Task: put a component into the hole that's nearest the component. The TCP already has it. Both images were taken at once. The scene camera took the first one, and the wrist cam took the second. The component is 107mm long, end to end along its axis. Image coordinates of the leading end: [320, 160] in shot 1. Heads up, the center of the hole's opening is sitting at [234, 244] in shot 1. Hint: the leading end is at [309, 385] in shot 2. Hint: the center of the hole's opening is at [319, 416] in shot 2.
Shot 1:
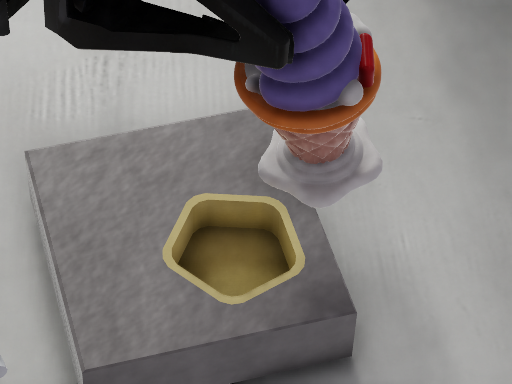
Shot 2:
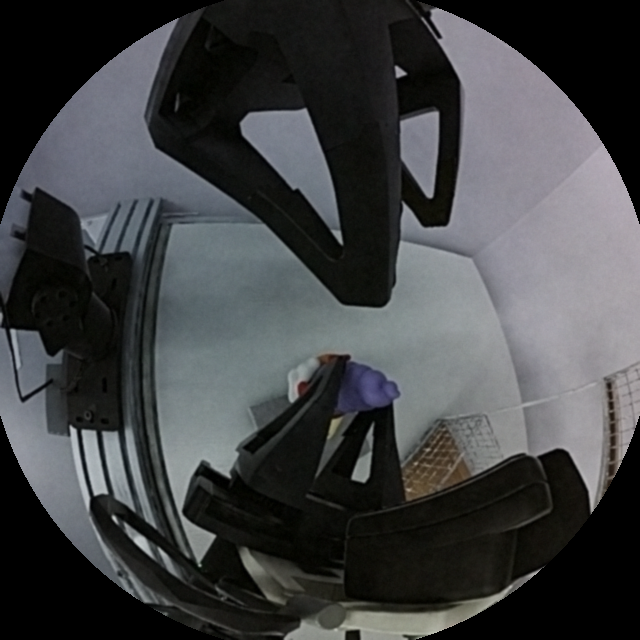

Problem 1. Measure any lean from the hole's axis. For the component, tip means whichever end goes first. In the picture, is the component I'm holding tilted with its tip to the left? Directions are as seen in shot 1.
No
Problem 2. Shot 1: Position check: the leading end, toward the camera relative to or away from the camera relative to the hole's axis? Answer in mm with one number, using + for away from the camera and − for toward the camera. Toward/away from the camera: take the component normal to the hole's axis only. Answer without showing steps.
+17
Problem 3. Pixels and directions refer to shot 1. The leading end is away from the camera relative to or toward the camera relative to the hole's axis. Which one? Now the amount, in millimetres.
Away, 17 mm
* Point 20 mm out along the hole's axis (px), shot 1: [234, 207]
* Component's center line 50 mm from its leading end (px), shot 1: [308, 56]
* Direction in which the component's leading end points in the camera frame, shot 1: [0.11, 0.65, 0.76]
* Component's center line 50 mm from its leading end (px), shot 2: [331, 385]
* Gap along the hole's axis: 27 mm
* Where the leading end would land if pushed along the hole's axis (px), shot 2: [301, 389]
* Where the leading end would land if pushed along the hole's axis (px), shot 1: [316, 210]
